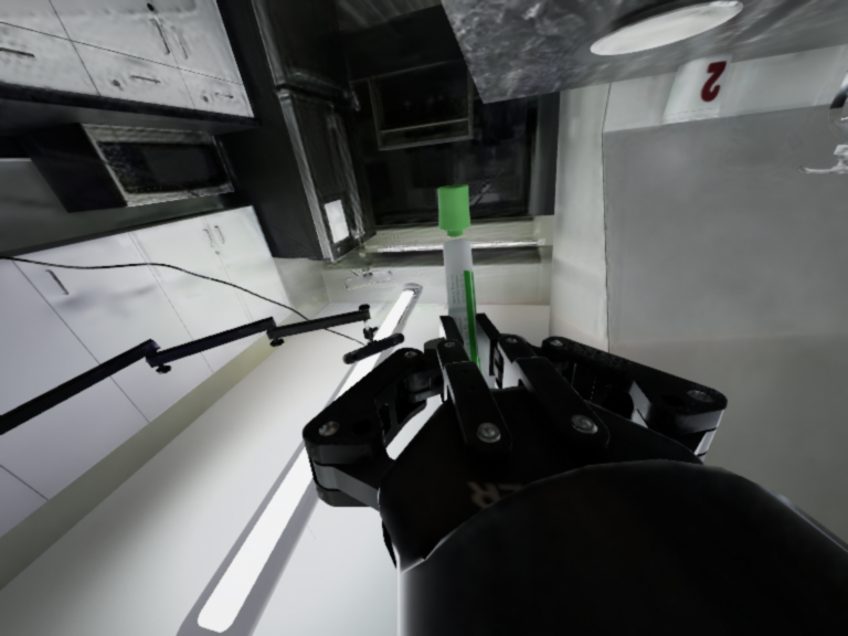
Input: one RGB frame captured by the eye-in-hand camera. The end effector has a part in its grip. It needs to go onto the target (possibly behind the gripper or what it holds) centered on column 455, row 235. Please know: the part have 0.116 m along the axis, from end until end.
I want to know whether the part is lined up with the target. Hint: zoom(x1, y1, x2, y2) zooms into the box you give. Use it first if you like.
zoom(390, 210, 510, 330)
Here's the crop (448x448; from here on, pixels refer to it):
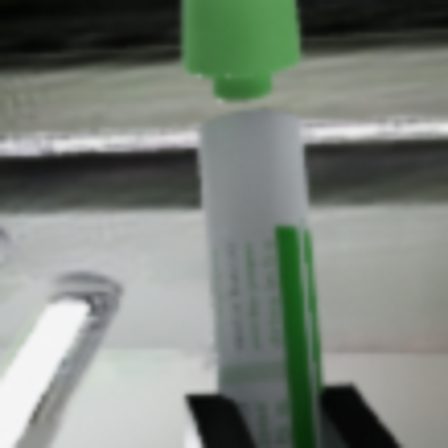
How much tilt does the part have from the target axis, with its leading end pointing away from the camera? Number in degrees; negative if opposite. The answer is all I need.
32
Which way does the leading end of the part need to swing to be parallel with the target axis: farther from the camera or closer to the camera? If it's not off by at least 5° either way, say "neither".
closer
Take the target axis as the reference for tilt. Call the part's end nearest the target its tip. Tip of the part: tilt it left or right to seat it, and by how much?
Right by 2°
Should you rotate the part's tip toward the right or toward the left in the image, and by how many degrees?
Toward the right, 2°
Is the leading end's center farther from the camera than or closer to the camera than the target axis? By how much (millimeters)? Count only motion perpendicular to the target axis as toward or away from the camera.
Hard to tell from this view: probably between 7.0 mm closer and 5.0 mm farther. I'd look again from closer, or from another side.
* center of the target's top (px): [243, 94]
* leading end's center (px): [248, 125]
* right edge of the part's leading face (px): [300, 119]
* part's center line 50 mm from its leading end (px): [273, 427]
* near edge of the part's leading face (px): [246, 108]
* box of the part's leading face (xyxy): [197, 107, 300, 141]
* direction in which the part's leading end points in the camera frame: [-0.07, -1.00, 0.06]
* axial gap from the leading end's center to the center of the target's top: 5.0 mm
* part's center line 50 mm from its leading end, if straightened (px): [261, 390]
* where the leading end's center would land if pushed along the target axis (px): [247, 94]
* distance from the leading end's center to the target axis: 0.7 mm
